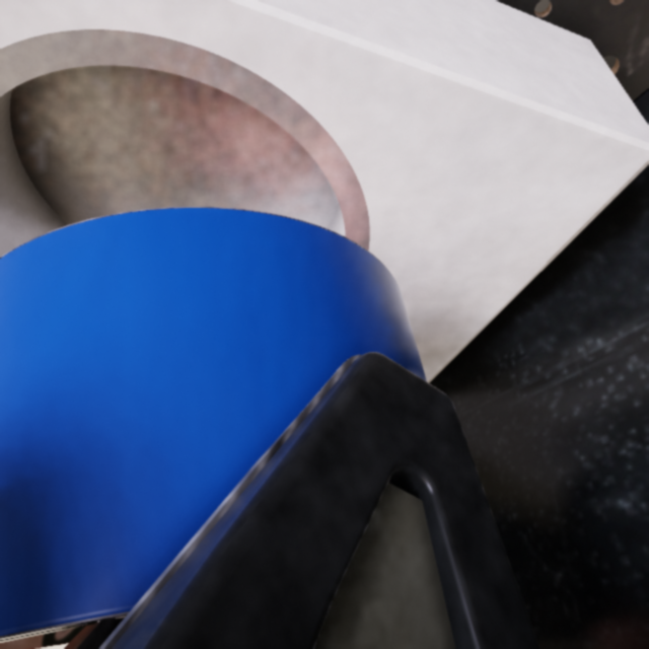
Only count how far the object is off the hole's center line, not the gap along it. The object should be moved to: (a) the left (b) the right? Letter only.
a
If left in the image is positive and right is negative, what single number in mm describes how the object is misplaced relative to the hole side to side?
-12 mm
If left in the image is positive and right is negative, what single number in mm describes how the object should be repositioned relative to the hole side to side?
+12 mm
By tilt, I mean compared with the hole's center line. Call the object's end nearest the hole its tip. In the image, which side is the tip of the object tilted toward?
Left
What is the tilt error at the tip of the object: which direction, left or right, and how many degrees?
Left, 11.1°
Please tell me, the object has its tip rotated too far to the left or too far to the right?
Too far to the left.
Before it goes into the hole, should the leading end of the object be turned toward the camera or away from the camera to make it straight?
away
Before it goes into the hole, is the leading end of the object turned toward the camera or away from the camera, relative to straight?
toward
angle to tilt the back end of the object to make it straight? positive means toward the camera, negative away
+3.6°
